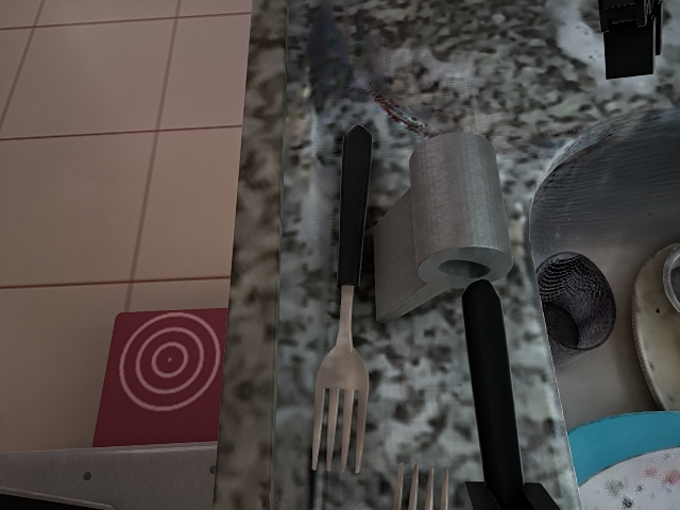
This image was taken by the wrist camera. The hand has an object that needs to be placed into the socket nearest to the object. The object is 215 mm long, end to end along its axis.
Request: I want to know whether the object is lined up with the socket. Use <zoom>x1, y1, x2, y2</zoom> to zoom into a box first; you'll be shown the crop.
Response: <zoom>380, 210, 610, 440</zoom>
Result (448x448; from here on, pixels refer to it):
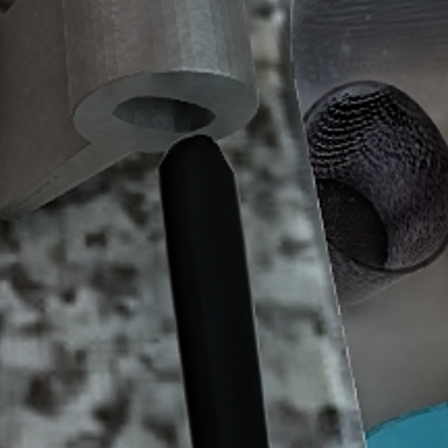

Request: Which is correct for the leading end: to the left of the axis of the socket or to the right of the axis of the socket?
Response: Right

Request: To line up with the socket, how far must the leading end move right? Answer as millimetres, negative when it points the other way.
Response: -4.8

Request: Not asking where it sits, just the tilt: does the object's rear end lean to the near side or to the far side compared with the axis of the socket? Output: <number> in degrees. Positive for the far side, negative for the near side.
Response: 0

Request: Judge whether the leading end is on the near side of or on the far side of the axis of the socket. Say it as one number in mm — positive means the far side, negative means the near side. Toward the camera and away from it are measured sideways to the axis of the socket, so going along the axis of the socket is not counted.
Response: -0.5
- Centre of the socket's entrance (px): (164, 114)
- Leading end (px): (193, 143)
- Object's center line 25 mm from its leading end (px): (208, 267)
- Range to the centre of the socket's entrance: 21.9 cm
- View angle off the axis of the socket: 64°
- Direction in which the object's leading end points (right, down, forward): [0.00, -0.88, 0.47]

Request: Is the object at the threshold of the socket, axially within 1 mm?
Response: No
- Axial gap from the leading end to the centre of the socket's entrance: 7.0 mm
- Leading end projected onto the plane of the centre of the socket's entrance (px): (188, 111)
